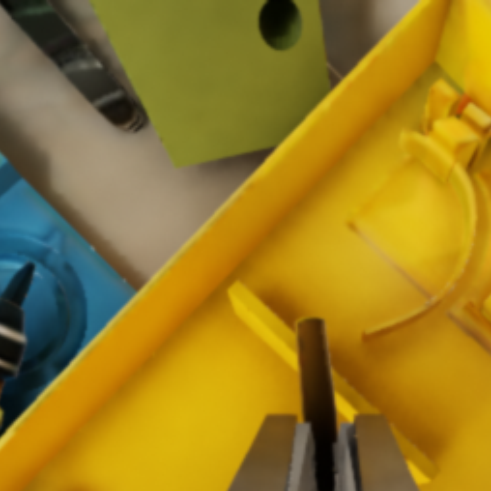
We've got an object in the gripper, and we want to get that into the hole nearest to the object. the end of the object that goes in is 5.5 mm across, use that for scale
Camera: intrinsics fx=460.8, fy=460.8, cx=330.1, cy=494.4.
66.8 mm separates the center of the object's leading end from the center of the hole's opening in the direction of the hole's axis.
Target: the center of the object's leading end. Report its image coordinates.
(309, 319)
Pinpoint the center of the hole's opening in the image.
(280, 24)
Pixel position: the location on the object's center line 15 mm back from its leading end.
(320, 419)
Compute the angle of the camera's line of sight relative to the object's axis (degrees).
80
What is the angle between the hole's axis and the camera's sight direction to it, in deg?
30
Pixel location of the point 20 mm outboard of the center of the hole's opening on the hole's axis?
(288, 103)
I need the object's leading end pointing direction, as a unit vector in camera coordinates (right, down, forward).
[-0.10, -0.98, -0.19]
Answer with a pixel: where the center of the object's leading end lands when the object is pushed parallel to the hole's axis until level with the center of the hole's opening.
(277, 5)
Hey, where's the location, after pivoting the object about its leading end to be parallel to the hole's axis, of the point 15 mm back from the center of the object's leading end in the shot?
(318, 410)
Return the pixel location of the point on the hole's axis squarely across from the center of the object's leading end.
(311, 330)
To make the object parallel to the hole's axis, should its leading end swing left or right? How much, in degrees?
0 degrees
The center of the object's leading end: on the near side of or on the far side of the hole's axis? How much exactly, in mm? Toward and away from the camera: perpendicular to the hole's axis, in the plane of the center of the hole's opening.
3 mm to the near side
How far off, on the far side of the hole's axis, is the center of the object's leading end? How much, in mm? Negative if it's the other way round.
-3
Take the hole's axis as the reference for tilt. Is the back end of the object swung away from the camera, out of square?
Yes
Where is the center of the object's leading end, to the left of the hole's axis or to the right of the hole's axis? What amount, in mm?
0 mm
